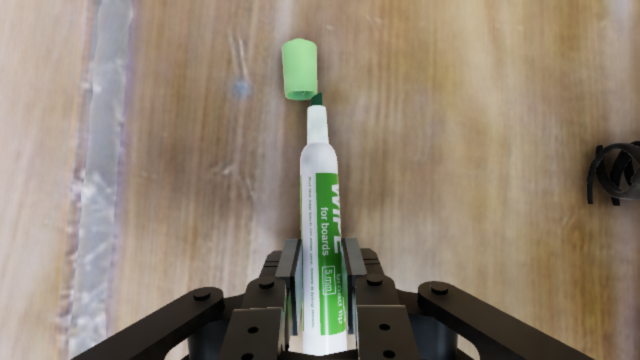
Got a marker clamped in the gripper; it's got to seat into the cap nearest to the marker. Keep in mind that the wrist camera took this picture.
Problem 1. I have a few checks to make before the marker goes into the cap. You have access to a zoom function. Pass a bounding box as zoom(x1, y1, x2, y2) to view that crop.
zoom(240, 30, 390, 180)
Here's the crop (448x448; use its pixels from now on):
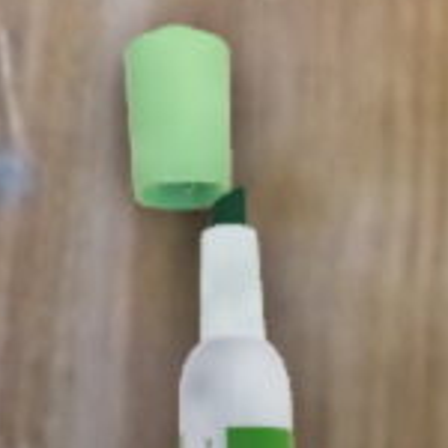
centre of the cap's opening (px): (182, 195)
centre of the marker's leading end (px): (233, 187)
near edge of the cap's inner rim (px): (181, 181)
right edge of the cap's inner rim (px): (224, 193)
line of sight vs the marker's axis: 71°
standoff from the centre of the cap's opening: 4 mm
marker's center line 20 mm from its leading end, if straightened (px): (240, 321)
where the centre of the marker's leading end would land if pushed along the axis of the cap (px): (232, 158)
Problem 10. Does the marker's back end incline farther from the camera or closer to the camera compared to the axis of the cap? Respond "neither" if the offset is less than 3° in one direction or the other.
neither
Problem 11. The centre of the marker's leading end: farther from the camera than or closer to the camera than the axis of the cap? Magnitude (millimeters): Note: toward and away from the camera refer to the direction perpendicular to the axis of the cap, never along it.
16 mm closer
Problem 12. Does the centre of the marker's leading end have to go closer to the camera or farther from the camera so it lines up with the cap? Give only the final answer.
farther
